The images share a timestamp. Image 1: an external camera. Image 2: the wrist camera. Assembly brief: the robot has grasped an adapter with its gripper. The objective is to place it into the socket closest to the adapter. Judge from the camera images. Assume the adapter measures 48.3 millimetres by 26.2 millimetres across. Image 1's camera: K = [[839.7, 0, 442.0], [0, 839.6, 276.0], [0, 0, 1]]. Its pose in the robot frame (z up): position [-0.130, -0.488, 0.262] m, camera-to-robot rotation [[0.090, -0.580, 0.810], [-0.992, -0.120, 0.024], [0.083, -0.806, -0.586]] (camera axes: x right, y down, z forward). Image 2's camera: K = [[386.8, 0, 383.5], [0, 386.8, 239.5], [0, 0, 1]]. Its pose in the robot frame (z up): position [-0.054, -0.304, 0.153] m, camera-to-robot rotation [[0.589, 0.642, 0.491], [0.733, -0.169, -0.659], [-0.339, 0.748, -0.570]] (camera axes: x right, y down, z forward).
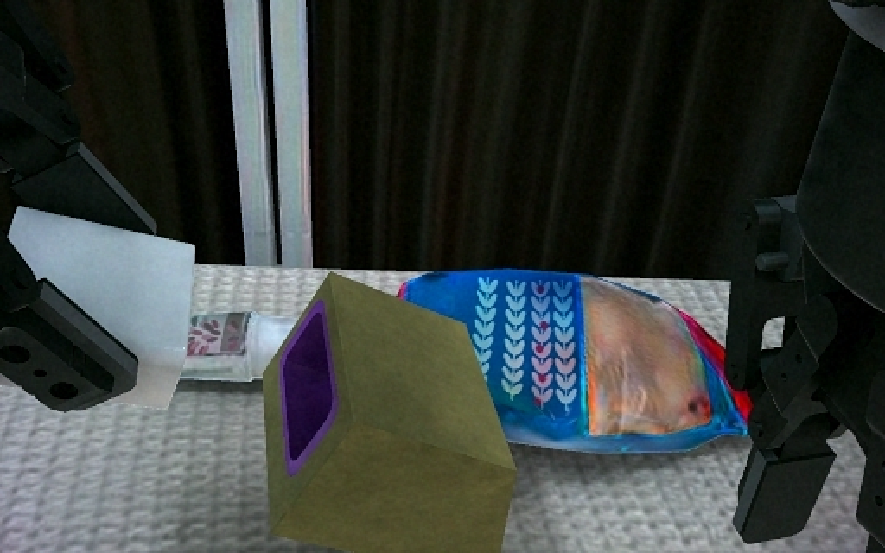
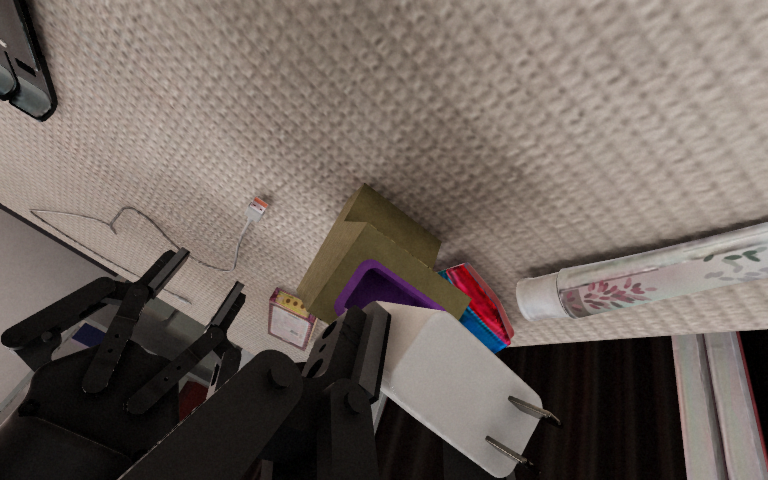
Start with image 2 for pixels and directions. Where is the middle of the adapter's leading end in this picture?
(398, 360)
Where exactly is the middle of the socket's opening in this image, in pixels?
(394, 312)
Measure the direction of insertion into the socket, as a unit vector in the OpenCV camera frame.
[-0.30, -0.05, 0.95]
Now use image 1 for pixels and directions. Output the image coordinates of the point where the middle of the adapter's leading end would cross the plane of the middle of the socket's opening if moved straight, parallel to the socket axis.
(328, 372)
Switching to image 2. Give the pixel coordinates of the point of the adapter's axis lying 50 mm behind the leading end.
(475, 396)
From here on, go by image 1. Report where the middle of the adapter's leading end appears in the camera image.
(181, 324)
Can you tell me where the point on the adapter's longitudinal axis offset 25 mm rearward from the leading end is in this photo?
(90, 307)
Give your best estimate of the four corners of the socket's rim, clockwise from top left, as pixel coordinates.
(320, 305), (334, 408), (290, 468), (282, 361)
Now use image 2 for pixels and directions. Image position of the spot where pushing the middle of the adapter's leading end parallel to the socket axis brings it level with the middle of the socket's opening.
(366, 326)
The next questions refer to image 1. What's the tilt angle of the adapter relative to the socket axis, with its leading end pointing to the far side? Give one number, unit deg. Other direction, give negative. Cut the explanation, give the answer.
-5.3
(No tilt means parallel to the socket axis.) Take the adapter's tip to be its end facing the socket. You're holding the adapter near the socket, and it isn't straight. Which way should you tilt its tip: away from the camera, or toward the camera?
away
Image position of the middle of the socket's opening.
(306, 383)
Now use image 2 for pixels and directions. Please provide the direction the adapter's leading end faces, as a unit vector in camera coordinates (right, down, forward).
[-0.38, 0.09, 0.92]
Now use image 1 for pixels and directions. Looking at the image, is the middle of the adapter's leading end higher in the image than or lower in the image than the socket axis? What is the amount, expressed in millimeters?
Higher, 5.5 mm
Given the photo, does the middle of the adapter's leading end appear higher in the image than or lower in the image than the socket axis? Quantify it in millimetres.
Higher, 5.5 mm
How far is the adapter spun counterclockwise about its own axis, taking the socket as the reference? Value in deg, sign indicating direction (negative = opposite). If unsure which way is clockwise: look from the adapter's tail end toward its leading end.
-7.3
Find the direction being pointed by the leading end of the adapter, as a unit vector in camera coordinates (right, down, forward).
[0.89, 0.21, 0.40]
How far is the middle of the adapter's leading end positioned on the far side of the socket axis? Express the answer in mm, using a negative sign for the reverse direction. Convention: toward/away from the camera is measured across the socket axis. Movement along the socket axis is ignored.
-15.4
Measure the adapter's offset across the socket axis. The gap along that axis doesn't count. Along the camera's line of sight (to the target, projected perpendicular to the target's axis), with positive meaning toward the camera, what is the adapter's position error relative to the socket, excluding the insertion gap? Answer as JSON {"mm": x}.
{"mm": 15.4}
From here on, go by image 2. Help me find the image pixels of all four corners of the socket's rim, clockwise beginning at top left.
(371, 263), (444, 314), (415, 359), (339, 310)
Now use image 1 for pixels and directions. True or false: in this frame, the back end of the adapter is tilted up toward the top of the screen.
False
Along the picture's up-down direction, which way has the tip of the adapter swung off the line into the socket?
Upward
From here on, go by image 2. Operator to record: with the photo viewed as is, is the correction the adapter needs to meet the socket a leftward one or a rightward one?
Rightward
